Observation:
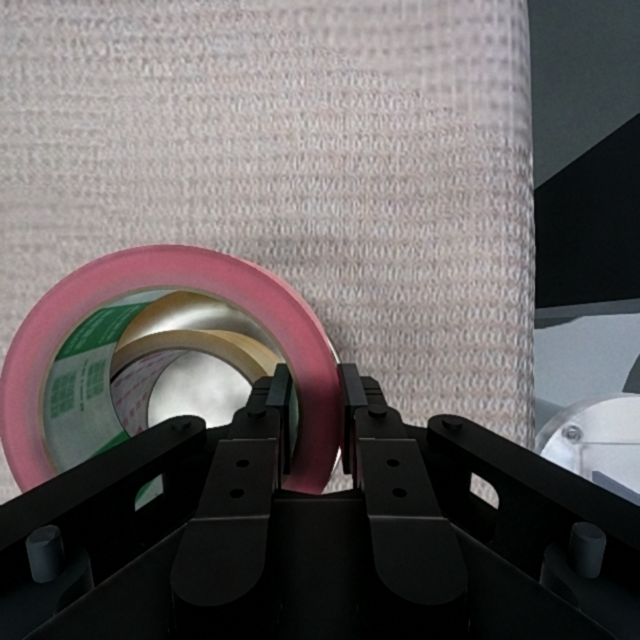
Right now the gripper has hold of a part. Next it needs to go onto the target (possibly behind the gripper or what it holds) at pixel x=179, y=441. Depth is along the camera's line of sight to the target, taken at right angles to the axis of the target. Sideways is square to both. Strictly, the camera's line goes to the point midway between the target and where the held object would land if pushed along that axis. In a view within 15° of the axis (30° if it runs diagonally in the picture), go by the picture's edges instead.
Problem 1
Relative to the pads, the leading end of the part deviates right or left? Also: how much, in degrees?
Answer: 0°

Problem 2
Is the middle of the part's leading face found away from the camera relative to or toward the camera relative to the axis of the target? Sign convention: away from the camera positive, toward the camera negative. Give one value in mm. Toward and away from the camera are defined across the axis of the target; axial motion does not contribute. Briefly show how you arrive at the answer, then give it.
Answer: Leading end at [206, 382], target at [179, 441]
Gap along the axis ≈ 7.4 mm
Pushed straight on, it lands at [212, 380]
Its miss has a component of 58.0 px toward the camera
Scale that way ≈ 2.38 px/mm
Offset = 58.0 / 2.38 = 24.4 mm
So: -24.4

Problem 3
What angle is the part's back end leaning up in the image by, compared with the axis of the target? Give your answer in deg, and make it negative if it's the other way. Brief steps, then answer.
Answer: Leading end at [206, 382]
30 mm back along its center line: [184, 404]
If it were straight, that would be at [177, 393]
The difference has a component of 12.4 px down in the image
At about 3.05 px/mm, that's 12.4 / 3.05 = 4.1 mm
Its back end leans asin(4.1 / 30) = 8° that way, so its leading end points up in the image
So: -8

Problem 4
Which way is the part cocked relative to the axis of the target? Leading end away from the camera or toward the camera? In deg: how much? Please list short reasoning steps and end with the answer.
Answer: Leading end at [206, 382]
30 mm back along its center line: [184, 404]
If it were straight, that would be at [177, 393]
The difference has a component of 1.2 px toward the camera
At about 3.0 px/mm, that's 1.2 / 3.0 = 0.4 mm
Its back end leans asin(0.4 / 30) = 1° that way, so its leading end points away from the camera
So: away, 1°
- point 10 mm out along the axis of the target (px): [169, 447]
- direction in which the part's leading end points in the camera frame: [-0.02, -0.09, 1.00]
